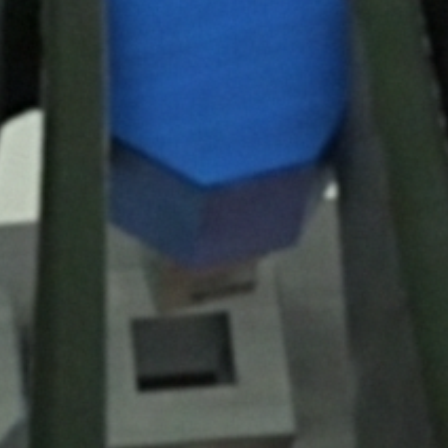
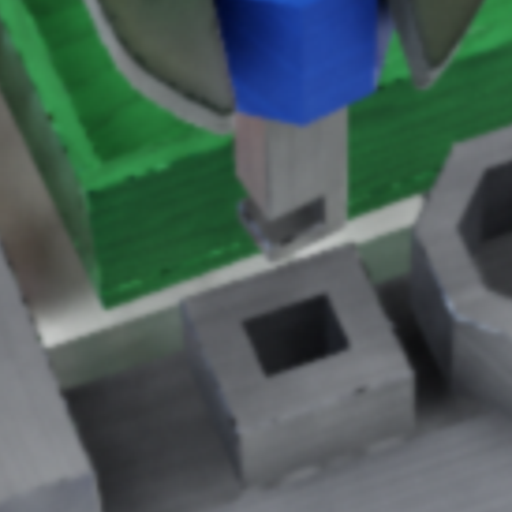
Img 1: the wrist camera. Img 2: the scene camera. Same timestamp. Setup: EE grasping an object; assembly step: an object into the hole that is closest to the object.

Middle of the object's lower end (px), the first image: [196, 268]
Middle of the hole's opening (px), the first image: [183, 351]
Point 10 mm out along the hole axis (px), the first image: [188, 318]
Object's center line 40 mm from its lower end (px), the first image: [220, 63]
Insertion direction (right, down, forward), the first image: [0.04, 0.39, 0.92]
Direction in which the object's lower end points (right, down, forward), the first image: [0.05, 0.38, 0.93]
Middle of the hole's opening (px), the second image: [296, 334]
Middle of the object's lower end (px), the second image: [292, 222]
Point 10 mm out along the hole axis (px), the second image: [294, 279]
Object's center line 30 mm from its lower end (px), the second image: [287, 13]
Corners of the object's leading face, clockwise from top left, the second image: [236, 217], [314, 179], [348, 228], [270, 266]
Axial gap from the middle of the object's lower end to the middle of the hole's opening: 20.8 mm
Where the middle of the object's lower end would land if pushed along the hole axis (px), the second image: [297, 341]
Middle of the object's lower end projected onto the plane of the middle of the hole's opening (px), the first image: [184, 343]
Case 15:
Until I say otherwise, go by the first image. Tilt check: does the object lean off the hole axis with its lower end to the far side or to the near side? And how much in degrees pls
Far side, 1°
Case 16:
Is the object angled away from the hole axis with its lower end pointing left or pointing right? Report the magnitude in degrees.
Right, 1°
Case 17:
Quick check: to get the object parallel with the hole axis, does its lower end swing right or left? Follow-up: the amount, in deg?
Left, 1°
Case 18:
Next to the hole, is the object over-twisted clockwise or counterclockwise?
counterclockwise
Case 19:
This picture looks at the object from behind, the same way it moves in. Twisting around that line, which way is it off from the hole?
Counterclockwise.
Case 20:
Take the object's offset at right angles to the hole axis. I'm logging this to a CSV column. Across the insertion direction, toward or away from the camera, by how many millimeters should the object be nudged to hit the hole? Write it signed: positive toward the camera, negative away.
0.7
